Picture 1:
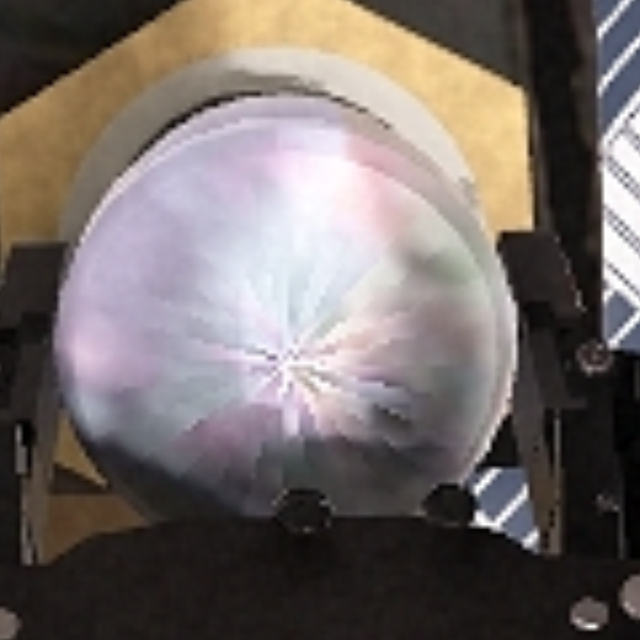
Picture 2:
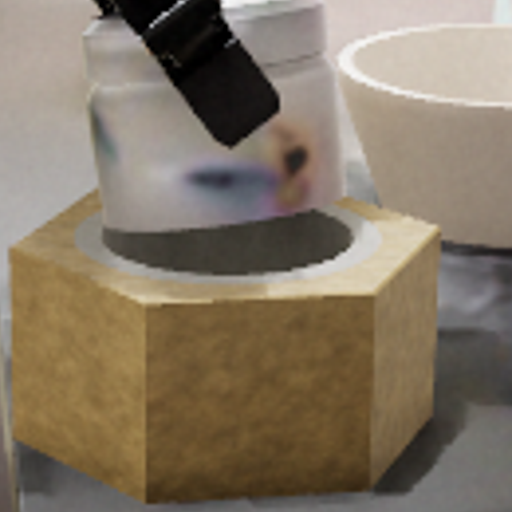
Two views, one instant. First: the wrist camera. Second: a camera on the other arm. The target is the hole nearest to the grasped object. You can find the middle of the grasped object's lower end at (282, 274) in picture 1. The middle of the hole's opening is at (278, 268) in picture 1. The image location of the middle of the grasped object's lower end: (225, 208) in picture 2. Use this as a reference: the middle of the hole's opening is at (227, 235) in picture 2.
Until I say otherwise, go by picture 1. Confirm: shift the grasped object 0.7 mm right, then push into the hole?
No. Tilt the grasped object's back end 10° right and 7° toward the top of the picture, pivoting on its leading end. Then make that move, and slide it straight in.
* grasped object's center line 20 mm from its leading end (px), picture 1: (283, 304)
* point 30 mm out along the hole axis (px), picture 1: (316, 289)
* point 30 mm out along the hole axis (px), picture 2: (228, 116)
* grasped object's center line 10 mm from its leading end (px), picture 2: (220, 168)
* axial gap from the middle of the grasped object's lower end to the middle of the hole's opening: 6.7 mm
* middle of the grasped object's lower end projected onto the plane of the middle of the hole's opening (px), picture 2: (225, 234)
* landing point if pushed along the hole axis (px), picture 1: (274, 270)
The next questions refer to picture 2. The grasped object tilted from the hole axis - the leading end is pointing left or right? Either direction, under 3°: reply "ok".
right
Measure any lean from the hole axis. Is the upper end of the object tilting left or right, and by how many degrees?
Left, 8 degrees
